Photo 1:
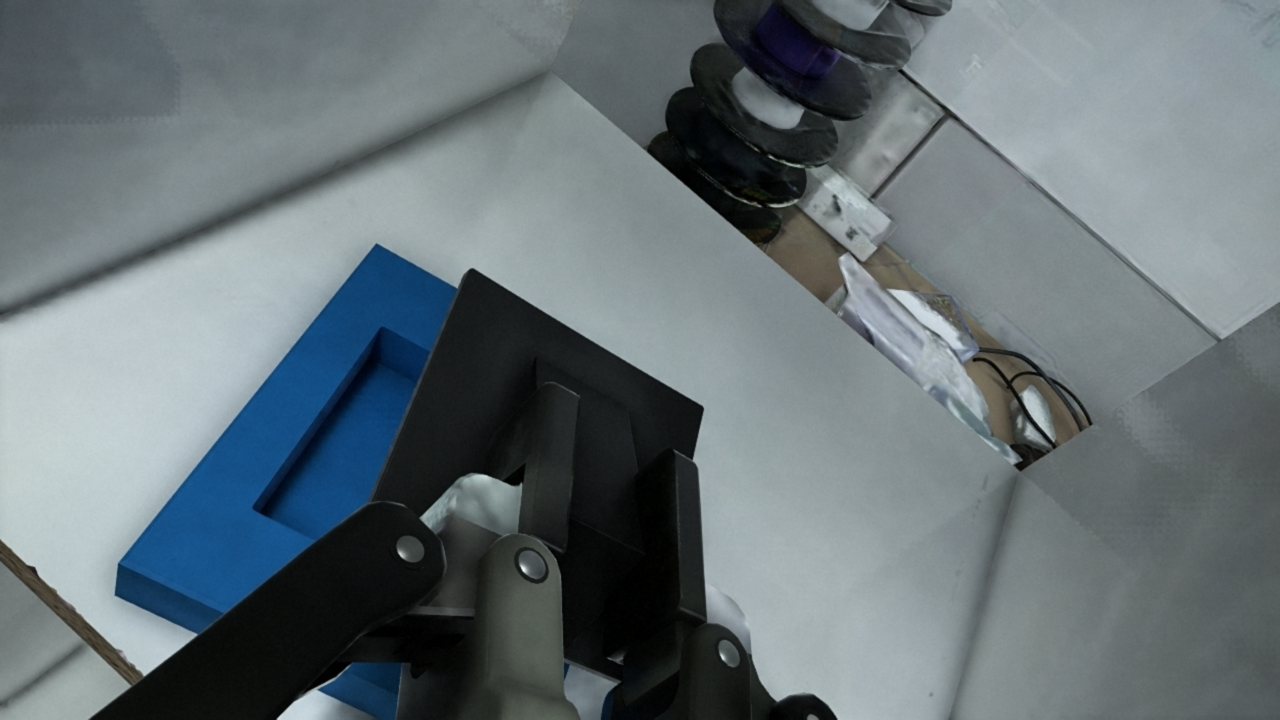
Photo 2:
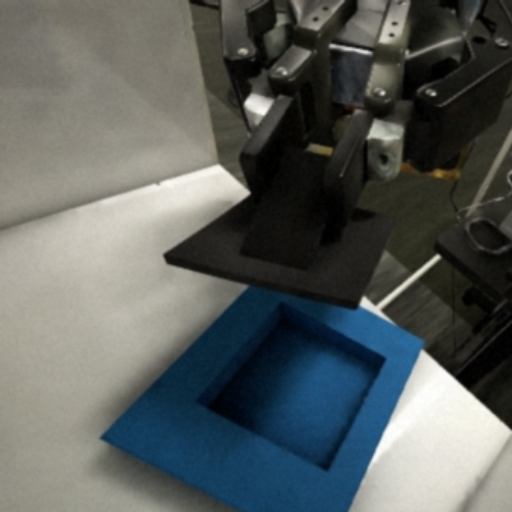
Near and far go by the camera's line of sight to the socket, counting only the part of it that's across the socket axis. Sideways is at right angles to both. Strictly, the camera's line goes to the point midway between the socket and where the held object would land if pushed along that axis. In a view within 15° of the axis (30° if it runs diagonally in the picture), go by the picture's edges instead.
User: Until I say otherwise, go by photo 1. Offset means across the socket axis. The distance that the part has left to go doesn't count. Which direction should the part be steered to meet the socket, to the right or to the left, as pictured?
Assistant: It should be steered to the left.
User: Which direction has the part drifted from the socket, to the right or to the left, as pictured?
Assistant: It has drifted to the right.
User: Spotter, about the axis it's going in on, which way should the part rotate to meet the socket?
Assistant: Clockwise
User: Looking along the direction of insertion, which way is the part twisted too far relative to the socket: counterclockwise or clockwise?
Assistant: counterclockwise
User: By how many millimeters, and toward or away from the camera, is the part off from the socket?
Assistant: 25.1 mm toward the camera.
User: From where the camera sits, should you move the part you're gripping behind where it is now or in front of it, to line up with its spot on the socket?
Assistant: Behind
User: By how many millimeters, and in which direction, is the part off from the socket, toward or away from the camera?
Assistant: 25.1 mm toward the camera
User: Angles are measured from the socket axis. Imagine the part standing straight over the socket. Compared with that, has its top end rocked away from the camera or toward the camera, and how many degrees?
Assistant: Toward the camera, 8 degrees.
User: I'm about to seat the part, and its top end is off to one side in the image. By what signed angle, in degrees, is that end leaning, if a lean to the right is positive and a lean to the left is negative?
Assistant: 14°
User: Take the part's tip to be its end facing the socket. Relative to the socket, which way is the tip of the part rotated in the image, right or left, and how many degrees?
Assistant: Left, 14 degrees
